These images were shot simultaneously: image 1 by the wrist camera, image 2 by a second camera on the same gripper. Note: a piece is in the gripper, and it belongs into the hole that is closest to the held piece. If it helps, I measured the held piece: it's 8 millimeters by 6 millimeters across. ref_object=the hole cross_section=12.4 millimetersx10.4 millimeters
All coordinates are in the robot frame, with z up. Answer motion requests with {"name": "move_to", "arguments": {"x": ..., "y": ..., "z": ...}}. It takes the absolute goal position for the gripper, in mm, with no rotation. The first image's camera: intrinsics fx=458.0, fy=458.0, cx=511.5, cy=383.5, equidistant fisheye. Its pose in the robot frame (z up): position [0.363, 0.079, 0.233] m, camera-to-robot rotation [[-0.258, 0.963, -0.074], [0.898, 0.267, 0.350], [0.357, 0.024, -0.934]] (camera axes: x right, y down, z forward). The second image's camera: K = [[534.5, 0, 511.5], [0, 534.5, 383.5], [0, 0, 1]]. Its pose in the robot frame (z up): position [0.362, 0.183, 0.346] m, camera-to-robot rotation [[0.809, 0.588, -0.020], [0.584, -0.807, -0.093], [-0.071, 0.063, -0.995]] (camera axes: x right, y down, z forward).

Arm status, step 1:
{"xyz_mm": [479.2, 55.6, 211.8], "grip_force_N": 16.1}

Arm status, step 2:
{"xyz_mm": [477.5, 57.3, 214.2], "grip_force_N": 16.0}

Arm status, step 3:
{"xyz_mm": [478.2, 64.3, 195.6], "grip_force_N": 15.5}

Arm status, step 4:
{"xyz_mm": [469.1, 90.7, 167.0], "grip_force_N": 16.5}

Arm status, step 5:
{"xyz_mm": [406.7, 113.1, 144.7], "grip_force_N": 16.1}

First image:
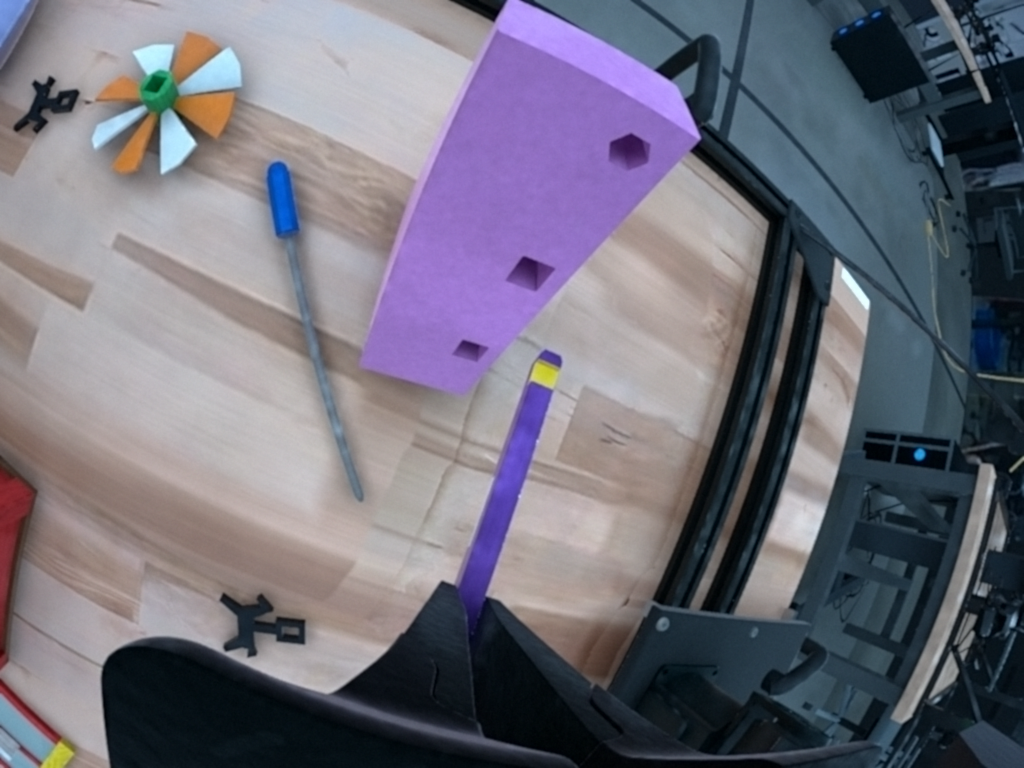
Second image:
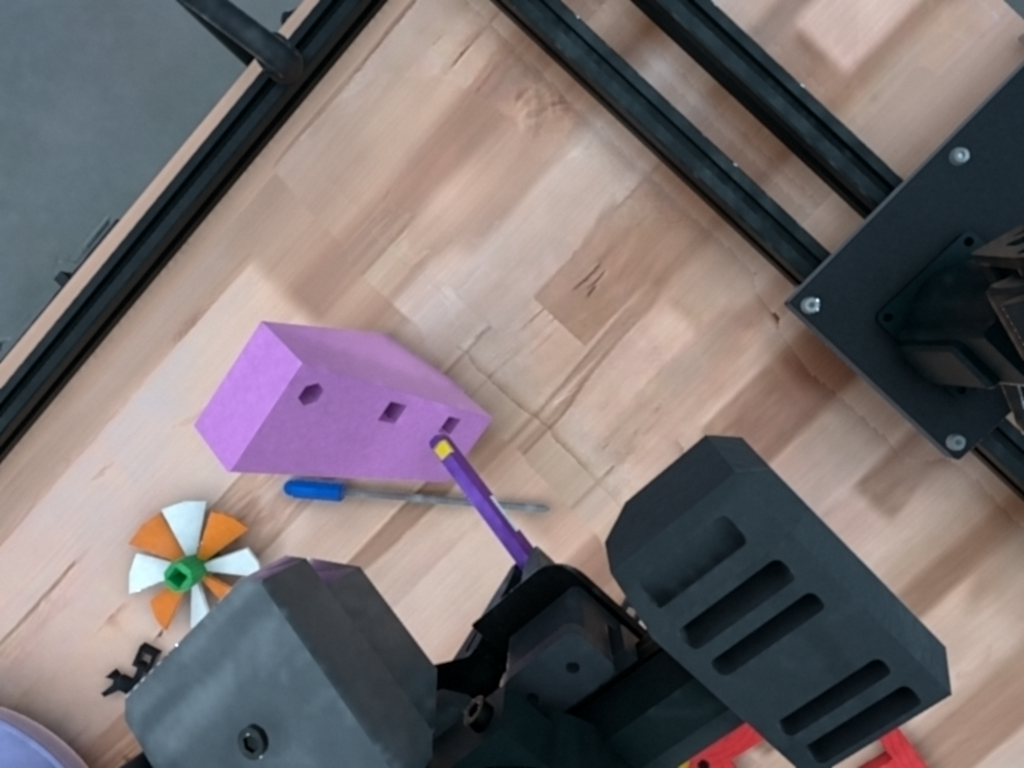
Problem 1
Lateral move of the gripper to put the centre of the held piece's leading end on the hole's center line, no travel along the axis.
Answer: {"name": "move_to", "arguments": {"x": 407.6, "y": 107.0, "z": 142.8}}
